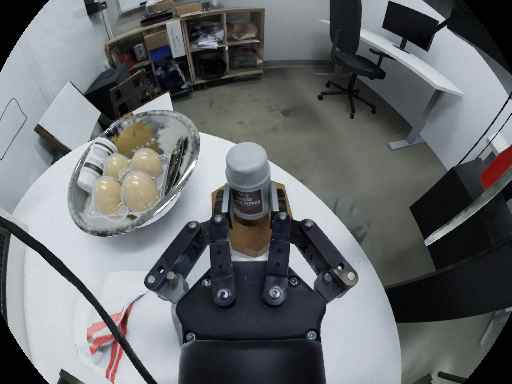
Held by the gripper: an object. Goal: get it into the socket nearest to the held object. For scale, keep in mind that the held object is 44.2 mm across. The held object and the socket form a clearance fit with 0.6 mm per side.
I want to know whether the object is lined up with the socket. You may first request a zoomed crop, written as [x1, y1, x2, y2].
[160, 130, 290, 260]
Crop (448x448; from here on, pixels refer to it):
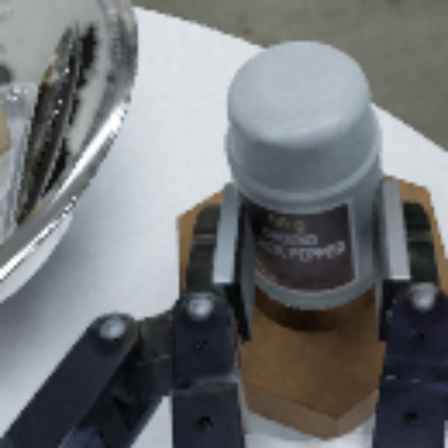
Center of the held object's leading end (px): [316, 243]
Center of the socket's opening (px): [313, 266]
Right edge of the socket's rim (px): [384, 266]
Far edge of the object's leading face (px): [316, 183]
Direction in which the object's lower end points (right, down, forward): [0.04, 0.54, 0.84]
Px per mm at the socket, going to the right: 3.1
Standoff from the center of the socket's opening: 14.7 mm
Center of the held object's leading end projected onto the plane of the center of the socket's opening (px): [316, 266]
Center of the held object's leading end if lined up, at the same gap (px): [313, 244]

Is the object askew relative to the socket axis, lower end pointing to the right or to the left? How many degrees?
Right, 3.5°

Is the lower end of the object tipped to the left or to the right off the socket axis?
Right

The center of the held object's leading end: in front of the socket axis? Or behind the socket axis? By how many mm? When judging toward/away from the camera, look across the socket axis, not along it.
Behind, 0.2 mm
